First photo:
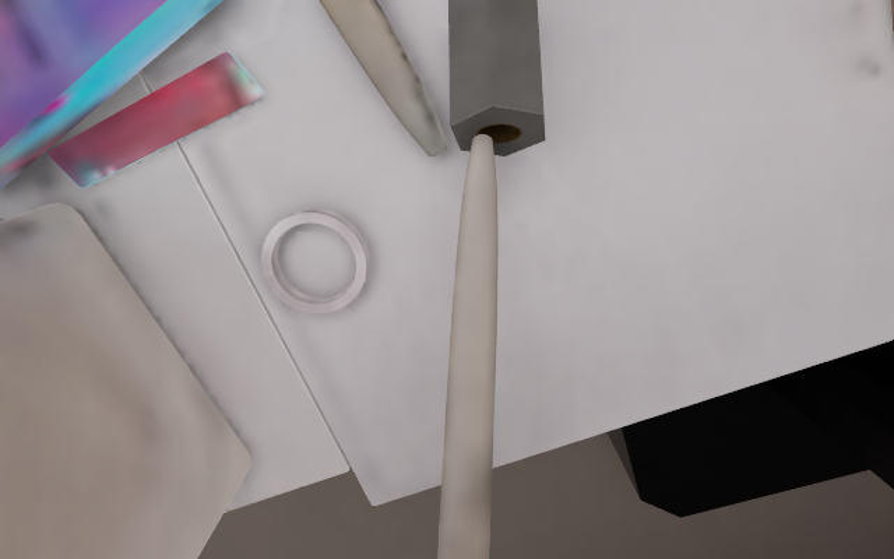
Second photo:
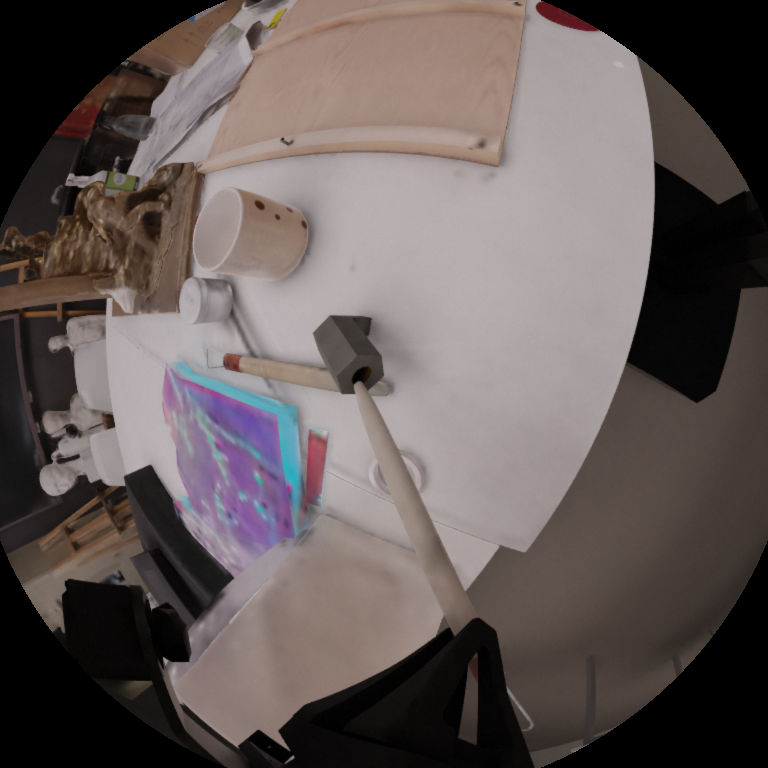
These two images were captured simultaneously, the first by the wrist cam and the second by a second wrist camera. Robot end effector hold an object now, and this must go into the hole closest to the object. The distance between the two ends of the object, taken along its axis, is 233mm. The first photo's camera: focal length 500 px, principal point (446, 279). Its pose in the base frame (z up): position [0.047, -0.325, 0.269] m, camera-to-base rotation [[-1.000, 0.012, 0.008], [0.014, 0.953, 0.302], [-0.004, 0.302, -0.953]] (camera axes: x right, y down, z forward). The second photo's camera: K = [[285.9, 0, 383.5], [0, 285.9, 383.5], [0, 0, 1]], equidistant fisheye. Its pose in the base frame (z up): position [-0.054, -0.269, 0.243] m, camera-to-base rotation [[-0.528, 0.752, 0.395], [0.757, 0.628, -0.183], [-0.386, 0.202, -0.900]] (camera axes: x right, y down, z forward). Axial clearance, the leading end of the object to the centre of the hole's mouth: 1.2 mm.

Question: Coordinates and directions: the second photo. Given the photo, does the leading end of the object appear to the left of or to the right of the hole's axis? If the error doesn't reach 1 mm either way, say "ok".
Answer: Left

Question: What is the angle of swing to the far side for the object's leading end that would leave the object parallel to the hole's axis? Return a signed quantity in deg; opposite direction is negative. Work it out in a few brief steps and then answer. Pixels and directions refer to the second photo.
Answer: If it were straight, the object would be seen about 49° from end-on
It's seen about 47° from end-on
Its tail end leans 49 - 47 = 2° to the near side, so its leading end points to the far side
So: -2

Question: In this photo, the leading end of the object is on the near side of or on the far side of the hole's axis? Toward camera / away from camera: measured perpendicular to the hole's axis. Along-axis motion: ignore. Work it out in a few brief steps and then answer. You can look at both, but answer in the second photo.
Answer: The second photo: leading end at (357, 383), hole at (361, 375)
The first photo: leading end at (482, 137), hole at (499, 133)
Let g be the gap along the axis, d the offset away from the second photo's camera, and s the offset to the right in the second photo
s ≈ -5.2 mm
In the second photo it looks 3.2 mm out along the axis: 0.75 g + 0.67 d + 0.01 s = 3.2
In the first photo it looks -6.2 mm across the axis (right is positive): -0.66 d + 0.75 s = -6.2
Solving: g = 1.2 mm, d = 3.5 mm
So: Far side
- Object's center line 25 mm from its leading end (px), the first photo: (480, 195)
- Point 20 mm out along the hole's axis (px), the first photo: (500, 183)
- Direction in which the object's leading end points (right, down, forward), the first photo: [0.06, -0.95, 0.32]
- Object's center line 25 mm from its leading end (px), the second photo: (368, 410)
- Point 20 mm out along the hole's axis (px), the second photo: (374, 395)
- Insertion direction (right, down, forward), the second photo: [-0.46, -0.64, 0.61]
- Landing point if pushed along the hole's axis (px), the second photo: (356, 382)
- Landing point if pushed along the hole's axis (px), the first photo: (482, 134)

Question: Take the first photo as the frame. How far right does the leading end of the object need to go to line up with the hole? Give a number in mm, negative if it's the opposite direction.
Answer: +6.2

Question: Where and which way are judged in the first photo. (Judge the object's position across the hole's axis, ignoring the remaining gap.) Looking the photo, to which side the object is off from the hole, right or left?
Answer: Left
